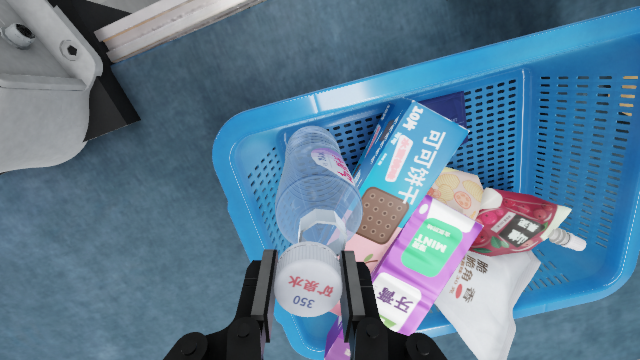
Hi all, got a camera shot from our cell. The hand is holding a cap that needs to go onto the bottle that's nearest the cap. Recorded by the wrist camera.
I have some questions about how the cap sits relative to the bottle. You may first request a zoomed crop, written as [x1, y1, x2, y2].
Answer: [240, 190, 380, 330]
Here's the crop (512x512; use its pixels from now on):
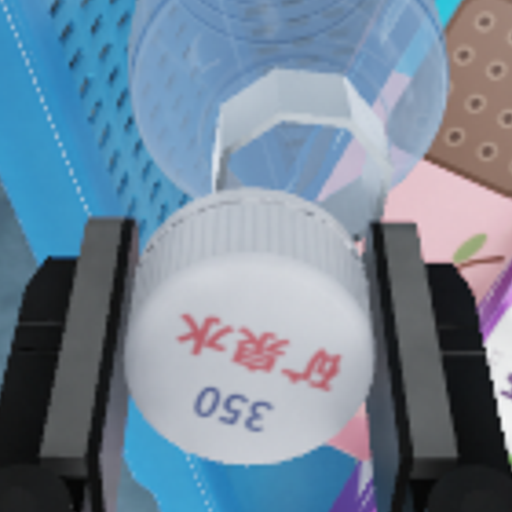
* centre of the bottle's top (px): [301, 190]
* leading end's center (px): [250, 288]
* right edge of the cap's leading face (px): [366, 281]
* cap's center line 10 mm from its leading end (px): [250, 333]
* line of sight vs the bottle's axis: 35 degrees
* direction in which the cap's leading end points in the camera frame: [-0.03, -0.31, 0.95]
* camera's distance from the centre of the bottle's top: 15.7 cm
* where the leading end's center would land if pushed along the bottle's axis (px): [249, 249]
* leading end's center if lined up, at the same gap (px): [305, 227]

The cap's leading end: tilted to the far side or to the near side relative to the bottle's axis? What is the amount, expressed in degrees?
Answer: 4 degrees to the far side

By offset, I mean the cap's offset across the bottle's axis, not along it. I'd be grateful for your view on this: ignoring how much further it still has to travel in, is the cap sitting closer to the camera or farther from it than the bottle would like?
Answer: farther

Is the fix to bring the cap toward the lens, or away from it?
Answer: Toward the lens, 10 mm.

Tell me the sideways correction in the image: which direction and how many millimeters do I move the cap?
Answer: Right, 8 mm

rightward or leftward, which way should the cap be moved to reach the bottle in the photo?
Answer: rightward
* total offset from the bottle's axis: 1.3 cm
